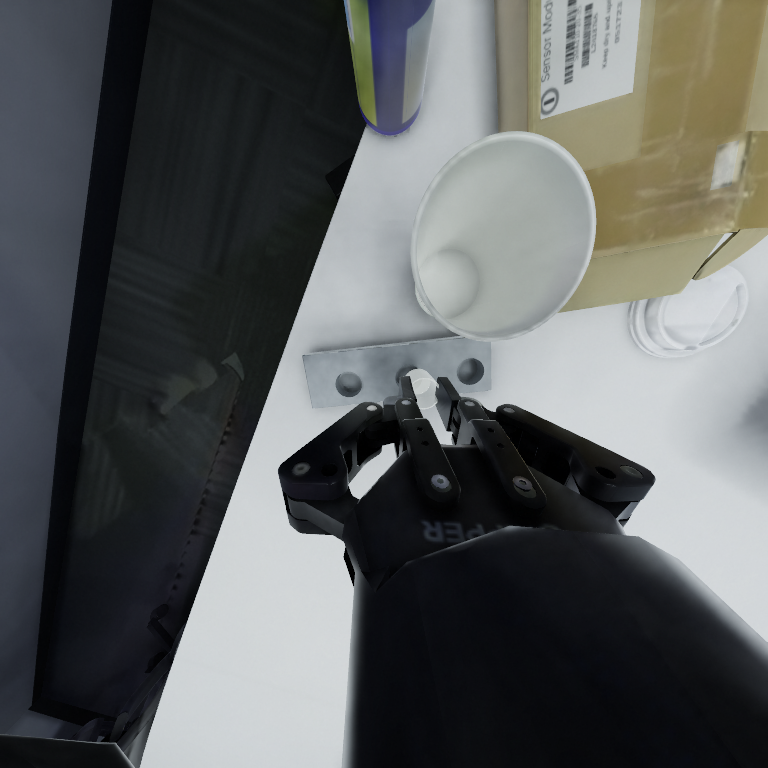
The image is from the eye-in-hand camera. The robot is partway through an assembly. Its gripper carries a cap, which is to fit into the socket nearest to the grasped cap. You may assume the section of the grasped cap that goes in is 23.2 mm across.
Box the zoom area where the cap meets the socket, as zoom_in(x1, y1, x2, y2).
zoom_in(360, 320, 460, 420)
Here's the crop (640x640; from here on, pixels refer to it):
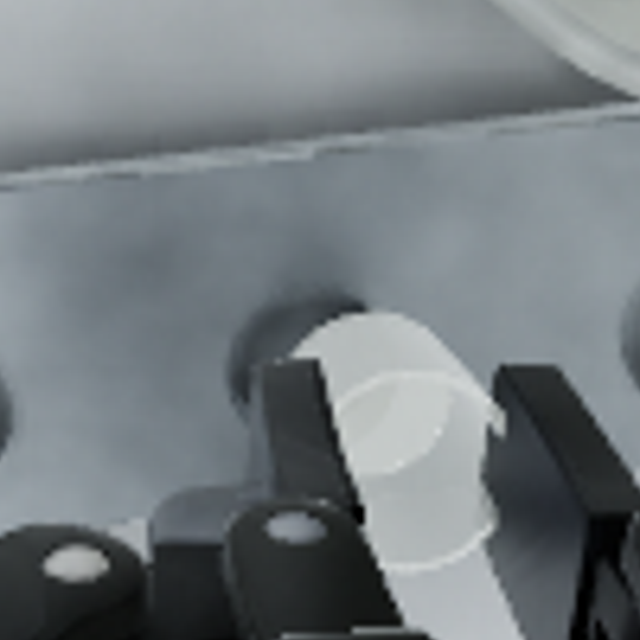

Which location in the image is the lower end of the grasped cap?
(368, 396)

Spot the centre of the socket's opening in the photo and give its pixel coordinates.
(312, 372)

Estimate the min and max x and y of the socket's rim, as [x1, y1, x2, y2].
[226, 287, 398, 455]

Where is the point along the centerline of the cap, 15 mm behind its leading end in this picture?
(388, 433)

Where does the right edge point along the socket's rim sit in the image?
(398, 373)

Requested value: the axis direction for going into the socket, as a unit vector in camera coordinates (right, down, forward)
[0.02, -0.23, 0.97]

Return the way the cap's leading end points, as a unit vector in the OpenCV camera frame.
[-0.02, -0.30, 0.95]

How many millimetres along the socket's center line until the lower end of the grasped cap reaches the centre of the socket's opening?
Unclear from nearly end-on: about 12 to 35 mm. A look from the side would help.

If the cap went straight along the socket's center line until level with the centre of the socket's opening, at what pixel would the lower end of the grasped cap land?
(346, 354)

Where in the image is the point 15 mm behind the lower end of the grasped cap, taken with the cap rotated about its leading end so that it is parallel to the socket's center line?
(383, 425)

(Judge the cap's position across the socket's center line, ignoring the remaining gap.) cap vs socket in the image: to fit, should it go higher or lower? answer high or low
low

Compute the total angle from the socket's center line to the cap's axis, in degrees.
4.7°
